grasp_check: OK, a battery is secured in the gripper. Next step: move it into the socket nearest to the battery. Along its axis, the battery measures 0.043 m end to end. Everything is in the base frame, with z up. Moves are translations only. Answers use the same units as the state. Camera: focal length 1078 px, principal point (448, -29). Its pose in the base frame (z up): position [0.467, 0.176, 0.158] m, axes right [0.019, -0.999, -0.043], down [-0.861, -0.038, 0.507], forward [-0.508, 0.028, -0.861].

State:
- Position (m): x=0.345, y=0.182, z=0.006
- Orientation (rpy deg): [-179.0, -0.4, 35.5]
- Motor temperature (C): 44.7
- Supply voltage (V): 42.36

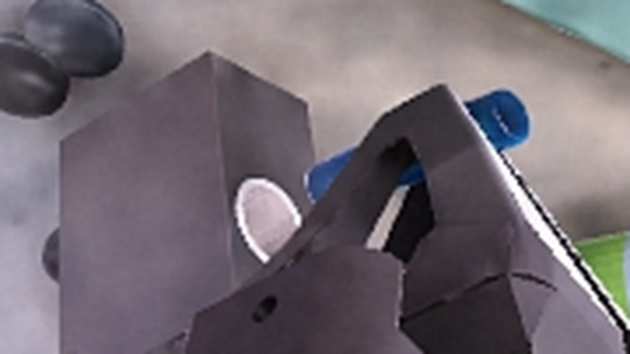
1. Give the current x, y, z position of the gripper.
x=0.345, y=0.182, z=0.006

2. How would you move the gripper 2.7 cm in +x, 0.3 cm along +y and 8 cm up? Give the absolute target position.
x=0.372, y=0.185, z=0.086

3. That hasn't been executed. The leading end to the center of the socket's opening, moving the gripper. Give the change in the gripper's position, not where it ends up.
x=-0.010, y=0.010, z=-0.001
